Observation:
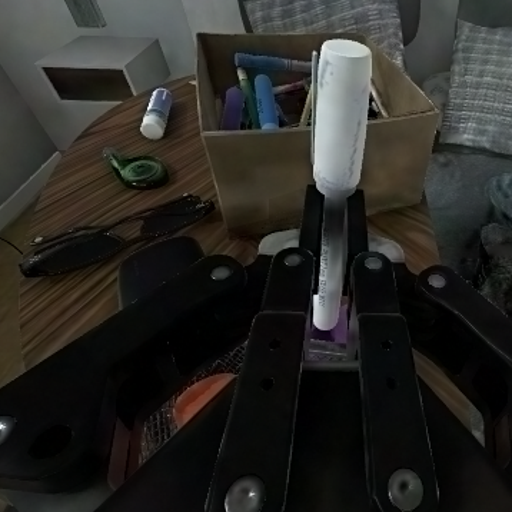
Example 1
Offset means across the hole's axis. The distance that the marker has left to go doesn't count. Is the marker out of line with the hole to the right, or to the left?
right
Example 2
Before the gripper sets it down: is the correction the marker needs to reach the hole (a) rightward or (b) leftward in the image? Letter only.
b
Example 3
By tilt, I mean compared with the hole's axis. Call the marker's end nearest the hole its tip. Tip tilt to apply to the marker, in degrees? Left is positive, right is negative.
-3.2°
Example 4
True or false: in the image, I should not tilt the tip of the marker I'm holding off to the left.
True
